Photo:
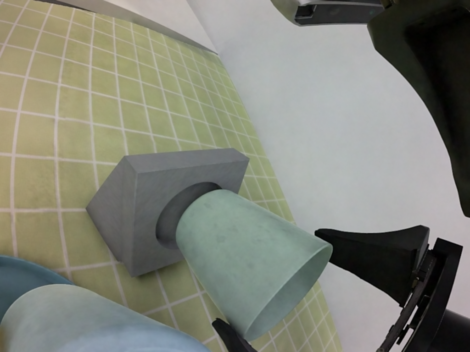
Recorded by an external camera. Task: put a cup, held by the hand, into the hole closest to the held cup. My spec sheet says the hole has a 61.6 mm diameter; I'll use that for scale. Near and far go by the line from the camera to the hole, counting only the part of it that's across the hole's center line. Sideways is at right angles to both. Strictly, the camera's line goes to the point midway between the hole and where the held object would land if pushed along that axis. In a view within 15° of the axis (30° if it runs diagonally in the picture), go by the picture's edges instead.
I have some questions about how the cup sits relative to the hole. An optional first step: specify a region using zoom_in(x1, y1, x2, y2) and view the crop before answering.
zoom_in(110, 122, 340, 352)
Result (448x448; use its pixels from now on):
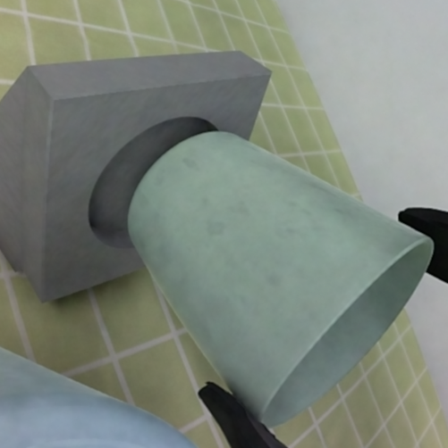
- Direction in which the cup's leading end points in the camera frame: [-0.65, -0.44, 0.62]
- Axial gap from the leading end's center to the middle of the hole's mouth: 6.6 mm
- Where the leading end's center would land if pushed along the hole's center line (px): (178, 183)
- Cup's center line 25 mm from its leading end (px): (230, 232)
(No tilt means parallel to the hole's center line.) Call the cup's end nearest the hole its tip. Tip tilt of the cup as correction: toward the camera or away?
As correction, the tip should be tilted 4° toward the camera.
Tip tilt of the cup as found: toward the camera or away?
As found, the tip is tilted 4° away from the camera.
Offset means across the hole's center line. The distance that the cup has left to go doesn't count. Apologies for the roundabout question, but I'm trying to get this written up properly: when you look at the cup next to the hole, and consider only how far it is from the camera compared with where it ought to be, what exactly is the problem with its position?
It's too far from the camera
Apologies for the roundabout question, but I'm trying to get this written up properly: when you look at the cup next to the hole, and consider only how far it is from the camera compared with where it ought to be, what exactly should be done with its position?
Move it closer to the camera
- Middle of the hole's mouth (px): (160, 187)
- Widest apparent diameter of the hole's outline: 163 px
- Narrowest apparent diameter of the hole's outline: 97 px
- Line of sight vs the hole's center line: 54°
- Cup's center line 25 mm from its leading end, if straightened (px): (231, 235)
